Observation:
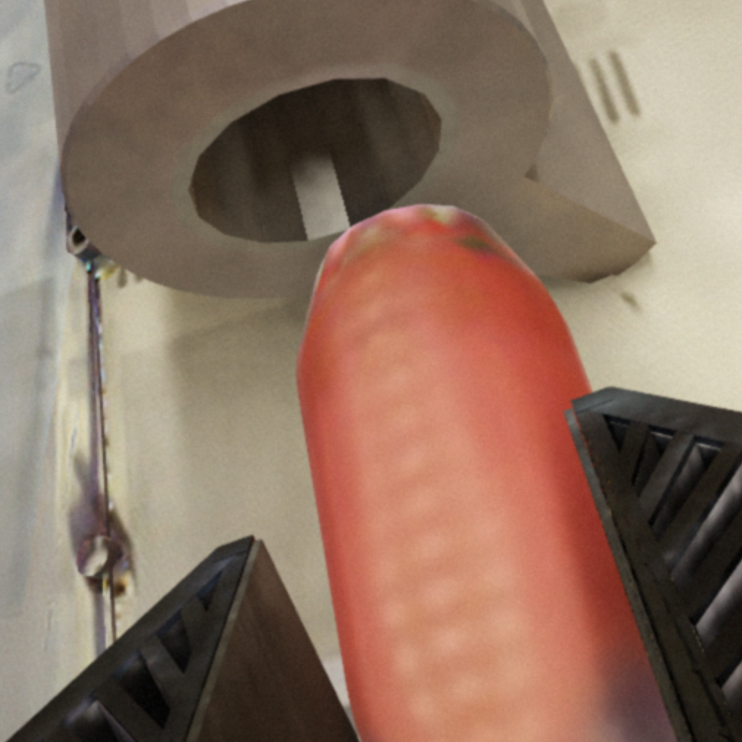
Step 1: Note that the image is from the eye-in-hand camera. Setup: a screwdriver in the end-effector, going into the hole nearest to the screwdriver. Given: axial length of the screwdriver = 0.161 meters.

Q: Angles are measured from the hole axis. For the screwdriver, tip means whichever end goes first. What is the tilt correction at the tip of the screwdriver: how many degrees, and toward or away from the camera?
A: 4° toward the camera
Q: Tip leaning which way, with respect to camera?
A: Away from the camera.
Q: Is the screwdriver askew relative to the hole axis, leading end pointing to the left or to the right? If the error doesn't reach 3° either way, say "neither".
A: neither
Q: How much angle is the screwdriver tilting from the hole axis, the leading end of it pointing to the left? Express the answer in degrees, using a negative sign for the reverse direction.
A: -1
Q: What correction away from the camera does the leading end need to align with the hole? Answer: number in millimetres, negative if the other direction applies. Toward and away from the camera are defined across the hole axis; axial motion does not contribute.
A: 0.6
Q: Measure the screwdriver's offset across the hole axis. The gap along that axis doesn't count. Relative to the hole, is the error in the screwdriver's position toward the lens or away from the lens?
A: Toward the lens
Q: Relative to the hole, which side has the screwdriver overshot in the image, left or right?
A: Right
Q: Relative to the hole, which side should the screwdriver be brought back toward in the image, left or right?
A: Left
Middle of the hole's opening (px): (319, 168)
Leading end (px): (394, 245)
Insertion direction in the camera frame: [-0.25, -0.81, 0.53]
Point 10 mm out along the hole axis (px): (342, 254)
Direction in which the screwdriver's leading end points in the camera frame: [-0.22, -0.78, 0.58]
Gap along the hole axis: 11.0 mm
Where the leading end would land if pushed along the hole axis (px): (366, 150)
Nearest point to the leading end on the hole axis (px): (345, 263)
